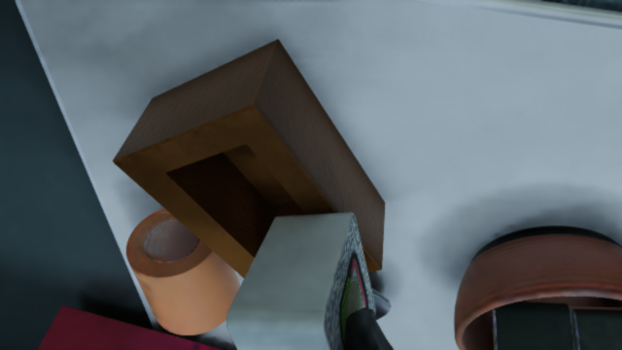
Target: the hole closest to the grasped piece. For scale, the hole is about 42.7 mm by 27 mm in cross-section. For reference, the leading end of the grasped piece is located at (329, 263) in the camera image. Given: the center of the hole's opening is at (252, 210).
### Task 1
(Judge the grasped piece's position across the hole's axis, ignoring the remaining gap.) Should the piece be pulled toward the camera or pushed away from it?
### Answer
pulled

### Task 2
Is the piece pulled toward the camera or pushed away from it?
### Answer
pushed

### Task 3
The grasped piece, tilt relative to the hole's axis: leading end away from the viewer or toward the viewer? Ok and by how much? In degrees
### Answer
13° away

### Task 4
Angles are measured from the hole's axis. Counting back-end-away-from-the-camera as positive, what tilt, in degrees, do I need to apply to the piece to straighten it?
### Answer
13 degrees

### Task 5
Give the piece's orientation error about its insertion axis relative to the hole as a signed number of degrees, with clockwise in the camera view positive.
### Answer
14°

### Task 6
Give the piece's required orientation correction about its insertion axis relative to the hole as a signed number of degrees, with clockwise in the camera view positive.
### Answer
-14°

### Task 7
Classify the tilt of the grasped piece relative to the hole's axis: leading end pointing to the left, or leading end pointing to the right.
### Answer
Right
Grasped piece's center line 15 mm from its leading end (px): (317, 303)
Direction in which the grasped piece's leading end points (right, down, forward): [0.24, -0.52, 0.82]
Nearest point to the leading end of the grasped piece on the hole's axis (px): (247, 227)
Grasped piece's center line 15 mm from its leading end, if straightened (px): (322, 312)
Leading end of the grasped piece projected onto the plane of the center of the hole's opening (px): (331, 246)
